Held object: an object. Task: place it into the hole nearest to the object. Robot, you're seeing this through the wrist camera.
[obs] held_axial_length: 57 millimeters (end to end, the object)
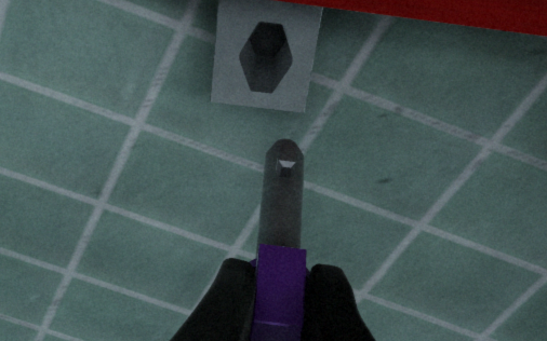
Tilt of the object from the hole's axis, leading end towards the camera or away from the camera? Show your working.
If it were straight, the object would be seen about 42° from end-on
It's seen about 45° from end-on
Its back end leans 45 - 42 = 3° away from the camera, so its leading end points towards the camera
=> towards
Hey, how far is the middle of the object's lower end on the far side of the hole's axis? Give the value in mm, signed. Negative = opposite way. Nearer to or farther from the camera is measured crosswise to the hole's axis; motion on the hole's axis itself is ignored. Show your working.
Leading end at [285, 143], hole at [265, 58]
Gap along the axis ≈ 17.0 mm
Pushed straight in, it lands at [288, 96]
Its miss has a component of 36.1 px away from the camera
Scale that way ≈ 3.29 px/mm
Offset = 36.1 / 3.29 = 11.0 mm
=> 11.0
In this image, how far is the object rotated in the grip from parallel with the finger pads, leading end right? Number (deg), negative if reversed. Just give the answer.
0
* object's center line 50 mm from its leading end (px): [272, 329]
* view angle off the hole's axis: 37°
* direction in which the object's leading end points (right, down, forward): [0.12, -0.70, 0.71]
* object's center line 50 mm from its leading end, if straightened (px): [274, 321]
